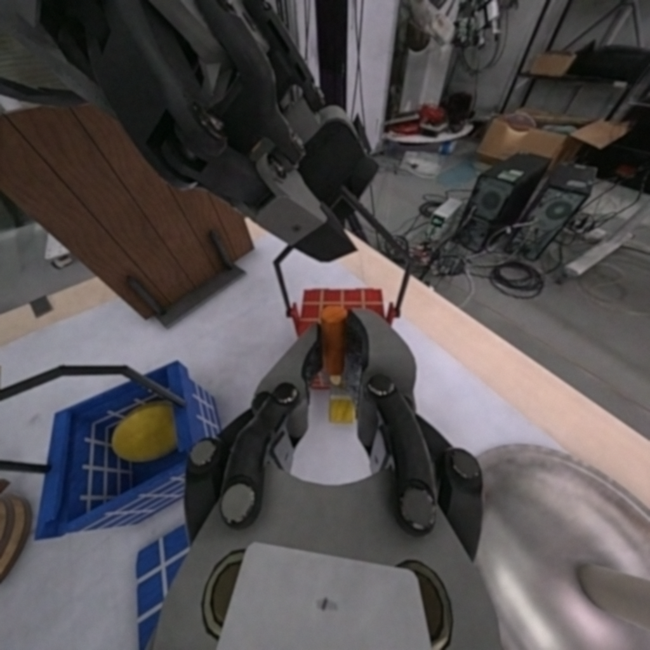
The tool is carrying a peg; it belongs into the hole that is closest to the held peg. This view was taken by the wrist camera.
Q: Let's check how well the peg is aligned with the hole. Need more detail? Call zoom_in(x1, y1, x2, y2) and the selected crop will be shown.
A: zoom_in(290, 330, 390, 430)
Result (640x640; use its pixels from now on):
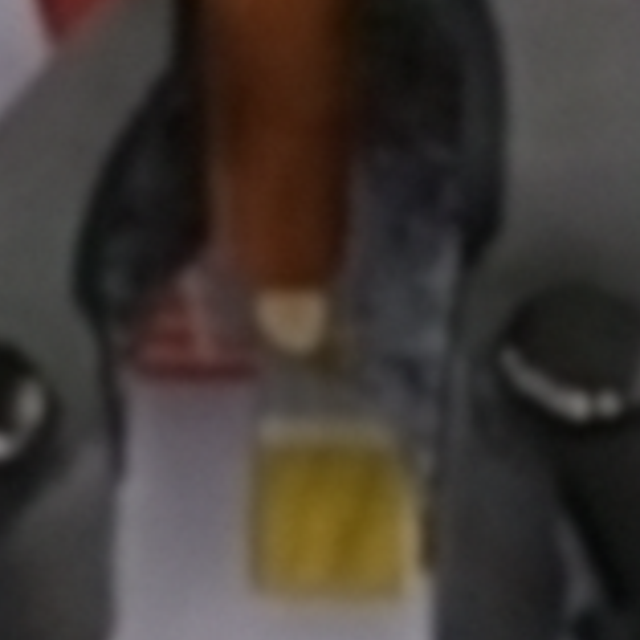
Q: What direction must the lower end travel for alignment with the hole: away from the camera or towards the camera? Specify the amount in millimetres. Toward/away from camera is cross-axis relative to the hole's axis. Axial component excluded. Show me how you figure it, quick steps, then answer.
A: Lower end at (291, 333), hole at (332, 346)
Gap along the axis ≈ 19.6 mm
Pushed straight in, it lands at (295, 402)
Its miss has a component of 54.8 px towards the camera
Scale that way ≈ 8.48 px/mm
Offset = 54.8 / 8.48 = 6.5 mm
=> away, 6.5 mm
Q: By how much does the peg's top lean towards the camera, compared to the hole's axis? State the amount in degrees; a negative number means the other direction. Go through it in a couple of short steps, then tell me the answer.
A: Lower end at (291, 333)
30 mm back along its center line: (286, 140)
If it were straight, that would be at (283, 197)
The difference has a component of 60.3 px away from the camera
At about 10.1 px/mm, that's 60.3 / 10.1 = 6.0 mm
Its top leans asin(6.0 / 30) = 12° that way, so its lower end points towards the camera
=> -12
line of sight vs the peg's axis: 34°
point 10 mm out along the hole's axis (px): (332, 311)
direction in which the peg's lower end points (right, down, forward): [0.05, 0.74, 0.67]
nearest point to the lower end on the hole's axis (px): (332, 274)
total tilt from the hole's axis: 11°
